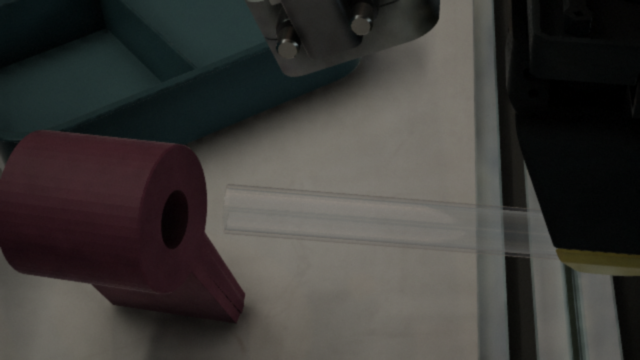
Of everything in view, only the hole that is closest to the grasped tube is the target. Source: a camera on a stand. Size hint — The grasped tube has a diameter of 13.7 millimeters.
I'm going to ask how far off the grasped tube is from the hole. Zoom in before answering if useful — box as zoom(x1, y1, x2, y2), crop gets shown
zoom(110, 10, 400, 300)
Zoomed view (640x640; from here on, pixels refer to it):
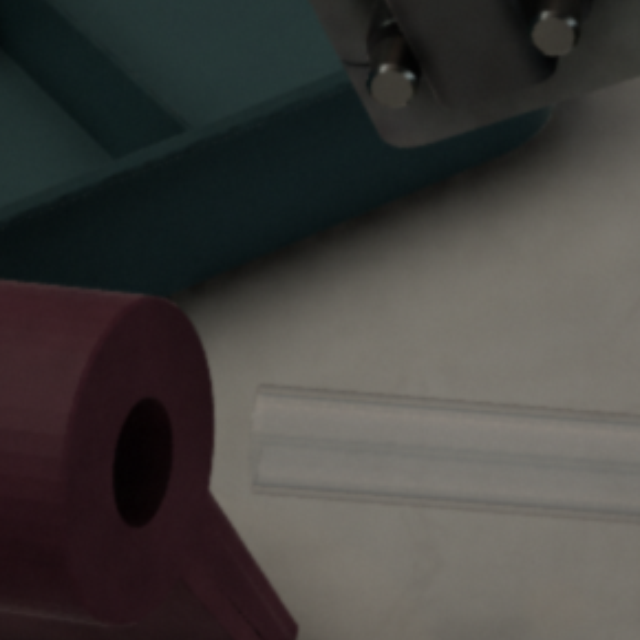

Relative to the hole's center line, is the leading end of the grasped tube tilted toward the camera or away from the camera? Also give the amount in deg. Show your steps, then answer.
If it were straight, the grasped tube would be seen about 66° from end-on
It's seen about 83° from end-on
Its tail end leans 83 - 66 = 17° away from the camera, so its leading end points toward the camera
Answer: Toward, 17 degrees

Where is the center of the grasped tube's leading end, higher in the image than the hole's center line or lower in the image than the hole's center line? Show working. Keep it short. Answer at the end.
Leading end at [255, 438], hole at [143, 462]
Gap along the axis ≈ 12.0 mm
Pushed straight in, it lands at [168, 428]
Its miss has a component of 37.0 px up in the image
Scale that way ≈ 8.03 px/mm
Offset = 37.0 / 8.03 = 4.6 mm
Answer: Higher

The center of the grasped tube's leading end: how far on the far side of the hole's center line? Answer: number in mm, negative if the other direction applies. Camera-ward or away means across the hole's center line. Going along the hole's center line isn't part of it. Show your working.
Leading end at [255, 438], hole at [143, 462]
Gap along the axis ≈ 12.0 mm
Pushed straight in, it lands at [168, 428]
Its miss has a component of 20.9 px away from the camera
Scale that way ≈ 3.51 px/mm
Offset = 20.9 / 3.51 = 6.0 mm
Answer: 6.0

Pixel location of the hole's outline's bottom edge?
[135, 528]

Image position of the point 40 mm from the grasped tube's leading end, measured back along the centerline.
[577, 464]

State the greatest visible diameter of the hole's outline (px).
131 px

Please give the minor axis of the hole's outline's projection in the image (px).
58 px

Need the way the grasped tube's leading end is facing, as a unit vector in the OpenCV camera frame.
[-1.00, -0.08, 0.06]

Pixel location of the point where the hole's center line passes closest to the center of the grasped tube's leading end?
[231, 473]
